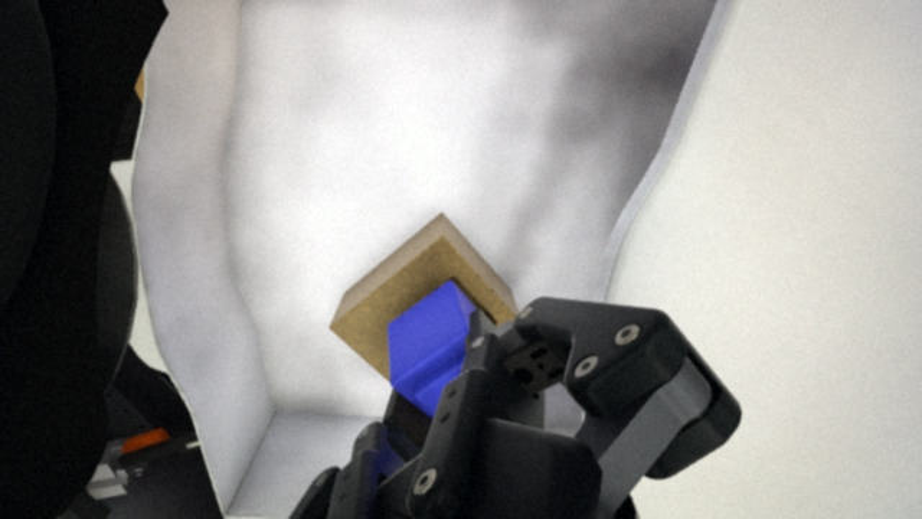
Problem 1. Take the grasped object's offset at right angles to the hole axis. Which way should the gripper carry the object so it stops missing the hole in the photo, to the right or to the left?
It should carry it to the right.

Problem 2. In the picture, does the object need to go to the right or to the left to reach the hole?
It needs to go to the right.

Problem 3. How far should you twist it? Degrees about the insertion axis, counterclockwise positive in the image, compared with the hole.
+4

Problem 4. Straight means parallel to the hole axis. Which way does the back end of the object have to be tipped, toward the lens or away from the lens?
Toward the lens

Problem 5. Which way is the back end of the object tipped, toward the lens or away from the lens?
Away from the lens

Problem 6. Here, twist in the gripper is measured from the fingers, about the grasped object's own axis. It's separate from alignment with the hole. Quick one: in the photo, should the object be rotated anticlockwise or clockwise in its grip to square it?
It should be rotated anticlockwise in its grip.

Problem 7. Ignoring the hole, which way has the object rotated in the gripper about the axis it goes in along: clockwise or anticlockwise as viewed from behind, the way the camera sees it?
clockwise

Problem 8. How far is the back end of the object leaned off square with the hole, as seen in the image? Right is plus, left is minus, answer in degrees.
7°

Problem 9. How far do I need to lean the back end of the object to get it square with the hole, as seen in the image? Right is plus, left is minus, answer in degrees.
-7°

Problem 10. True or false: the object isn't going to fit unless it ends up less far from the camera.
False

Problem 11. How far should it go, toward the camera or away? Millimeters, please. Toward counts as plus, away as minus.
-2.5 mm
